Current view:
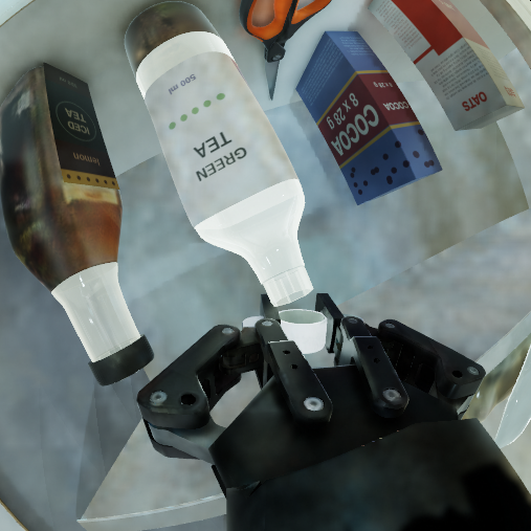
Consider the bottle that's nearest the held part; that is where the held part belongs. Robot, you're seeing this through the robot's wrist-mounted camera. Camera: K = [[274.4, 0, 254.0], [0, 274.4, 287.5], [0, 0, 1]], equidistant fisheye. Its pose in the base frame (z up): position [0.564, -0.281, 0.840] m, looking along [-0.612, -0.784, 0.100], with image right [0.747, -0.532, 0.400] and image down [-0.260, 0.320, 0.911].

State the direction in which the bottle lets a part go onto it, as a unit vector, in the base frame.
[0.00, 0.00, -1.00]
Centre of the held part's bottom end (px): (300, 316)
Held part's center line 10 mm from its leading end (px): (299, 333)
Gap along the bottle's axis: 12.0 mm
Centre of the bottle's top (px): (292, 296)
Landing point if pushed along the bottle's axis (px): (292, 297)
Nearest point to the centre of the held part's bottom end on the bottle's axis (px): (300, 316)

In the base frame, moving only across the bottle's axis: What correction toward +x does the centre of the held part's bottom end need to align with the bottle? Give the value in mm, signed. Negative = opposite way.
-0.1

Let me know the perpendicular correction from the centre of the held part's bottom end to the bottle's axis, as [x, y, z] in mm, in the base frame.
[-0.1, -0.1, 0.0]

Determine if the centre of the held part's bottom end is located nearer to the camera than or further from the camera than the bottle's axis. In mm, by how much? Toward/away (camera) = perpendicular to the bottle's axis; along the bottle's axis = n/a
Can't tell exactly from this view: probably between 6.0 mm nearer and 8.0 mm further. A closer look or another angle would help.

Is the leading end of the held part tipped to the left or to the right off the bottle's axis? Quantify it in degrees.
24° right

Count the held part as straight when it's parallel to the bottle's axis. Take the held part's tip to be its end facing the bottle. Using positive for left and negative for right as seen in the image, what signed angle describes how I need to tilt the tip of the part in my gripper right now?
24°

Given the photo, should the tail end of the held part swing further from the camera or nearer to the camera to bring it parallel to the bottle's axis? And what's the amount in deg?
3° nearer
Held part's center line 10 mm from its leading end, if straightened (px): (306, 331)
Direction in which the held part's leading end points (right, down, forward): [0.00, -0.98, -0.19]

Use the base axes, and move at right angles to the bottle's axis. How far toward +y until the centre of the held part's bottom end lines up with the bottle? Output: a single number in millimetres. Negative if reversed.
-0.1
